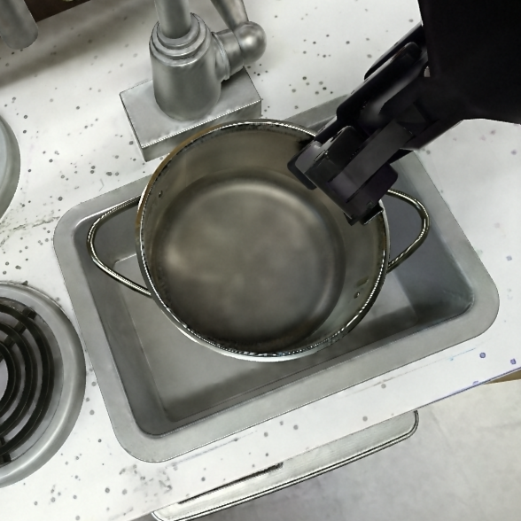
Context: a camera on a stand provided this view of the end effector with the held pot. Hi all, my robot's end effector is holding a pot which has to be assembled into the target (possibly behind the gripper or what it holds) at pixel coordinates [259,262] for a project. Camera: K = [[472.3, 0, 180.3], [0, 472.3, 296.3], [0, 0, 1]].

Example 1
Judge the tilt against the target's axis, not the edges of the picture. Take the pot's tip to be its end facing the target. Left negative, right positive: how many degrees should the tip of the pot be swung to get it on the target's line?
8°

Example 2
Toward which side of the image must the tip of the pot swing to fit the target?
Right

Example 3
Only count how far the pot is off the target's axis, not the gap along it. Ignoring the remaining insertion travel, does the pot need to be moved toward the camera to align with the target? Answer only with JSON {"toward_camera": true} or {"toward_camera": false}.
{"toward_camera": false}

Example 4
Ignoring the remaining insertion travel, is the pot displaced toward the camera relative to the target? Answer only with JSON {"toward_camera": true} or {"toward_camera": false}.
{"toward_camera": true}

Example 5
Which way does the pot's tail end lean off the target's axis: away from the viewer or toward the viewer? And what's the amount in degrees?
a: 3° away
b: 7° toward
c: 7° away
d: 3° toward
d

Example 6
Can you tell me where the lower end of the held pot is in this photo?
x=244, y=264

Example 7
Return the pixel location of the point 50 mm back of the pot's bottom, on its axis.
x=258, y=240

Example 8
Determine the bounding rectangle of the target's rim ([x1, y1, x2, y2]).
[67, 104, 483, 443]

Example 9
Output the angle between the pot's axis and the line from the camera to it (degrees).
17°

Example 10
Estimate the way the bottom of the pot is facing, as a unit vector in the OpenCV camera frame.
[-0.01, 0.19, 0.98]

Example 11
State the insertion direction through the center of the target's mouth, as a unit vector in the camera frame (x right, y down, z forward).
[0.12, 0.25, 0.96]

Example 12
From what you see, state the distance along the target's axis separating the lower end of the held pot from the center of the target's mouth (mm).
13.7 mm

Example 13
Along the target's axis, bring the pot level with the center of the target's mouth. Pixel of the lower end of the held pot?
x=244, y=271

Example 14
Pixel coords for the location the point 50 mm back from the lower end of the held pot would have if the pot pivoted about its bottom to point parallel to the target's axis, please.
x=245, y=234

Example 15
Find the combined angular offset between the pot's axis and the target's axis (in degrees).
8°
